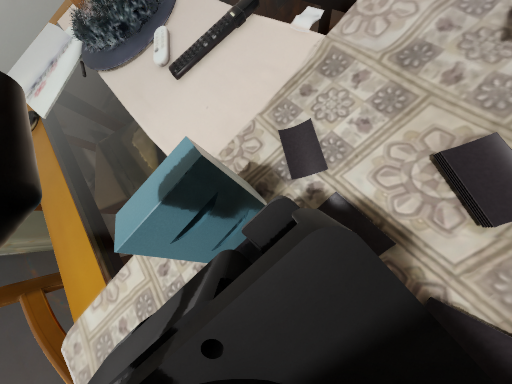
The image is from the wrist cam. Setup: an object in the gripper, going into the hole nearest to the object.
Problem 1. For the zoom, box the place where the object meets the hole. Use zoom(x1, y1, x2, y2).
zoom(190, 170, 290, 270)
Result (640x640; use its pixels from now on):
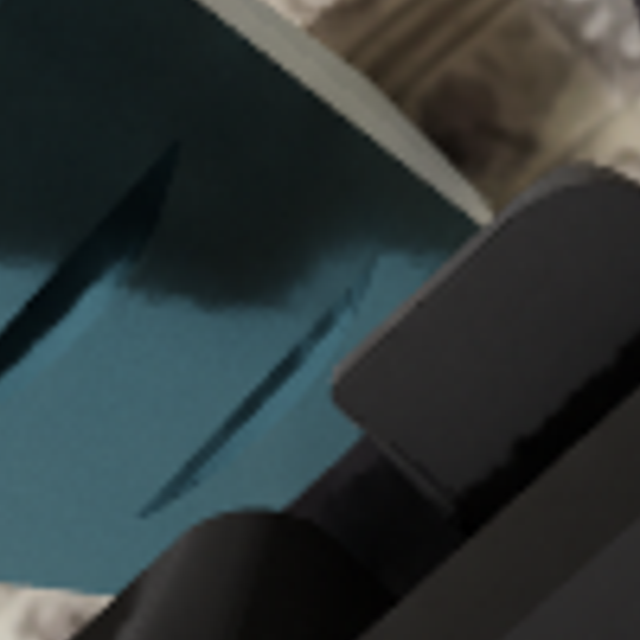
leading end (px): (357, 426)
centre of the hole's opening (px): (271, 400)
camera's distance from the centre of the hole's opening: 16.0 cm
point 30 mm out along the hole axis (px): (373, 561)
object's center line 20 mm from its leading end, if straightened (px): (434, 537)
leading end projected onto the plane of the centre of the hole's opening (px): (313, 364)

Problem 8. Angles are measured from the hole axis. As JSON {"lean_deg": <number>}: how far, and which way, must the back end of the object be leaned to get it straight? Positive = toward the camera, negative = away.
{"lean_deg": 7}

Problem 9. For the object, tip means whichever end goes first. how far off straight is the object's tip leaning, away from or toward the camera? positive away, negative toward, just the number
-7°

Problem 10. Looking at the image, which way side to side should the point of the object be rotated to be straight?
Right

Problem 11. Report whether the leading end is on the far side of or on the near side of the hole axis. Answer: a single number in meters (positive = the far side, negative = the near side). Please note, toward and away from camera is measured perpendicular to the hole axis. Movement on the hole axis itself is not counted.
-0.0014

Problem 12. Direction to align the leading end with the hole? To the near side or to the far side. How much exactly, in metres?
far side, 0.0014 m
